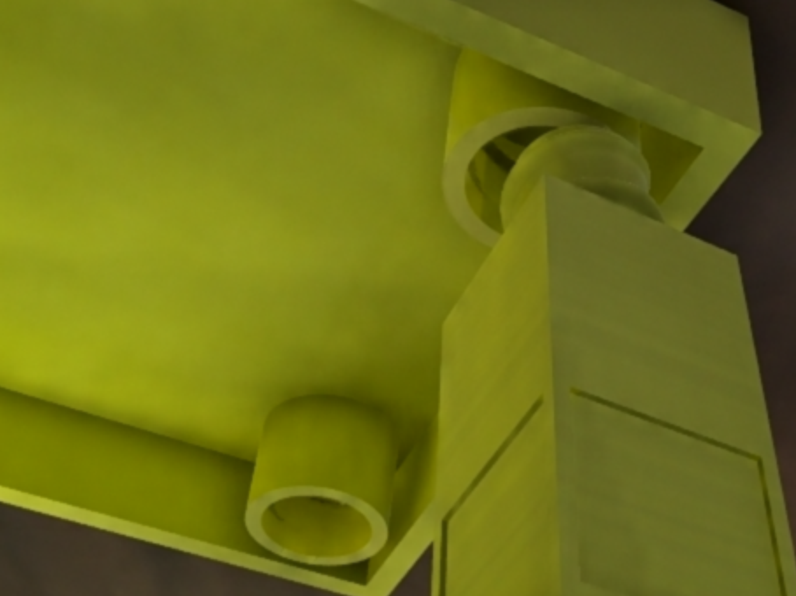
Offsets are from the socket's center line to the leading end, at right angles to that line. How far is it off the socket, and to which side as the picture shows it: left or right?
5.9 mm to the right

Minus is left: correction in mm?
-5.9 mm

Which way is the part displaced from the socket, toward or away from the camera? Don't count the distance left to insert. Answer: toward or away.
toward

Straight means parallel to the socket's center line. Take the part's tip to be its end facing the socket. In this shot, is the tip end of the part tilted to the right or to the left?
It's tilted to the left.

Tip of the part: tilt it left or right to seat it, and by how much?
Right by 3°

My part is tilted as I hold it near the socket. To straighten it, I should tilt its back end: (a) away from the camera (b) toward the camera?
a
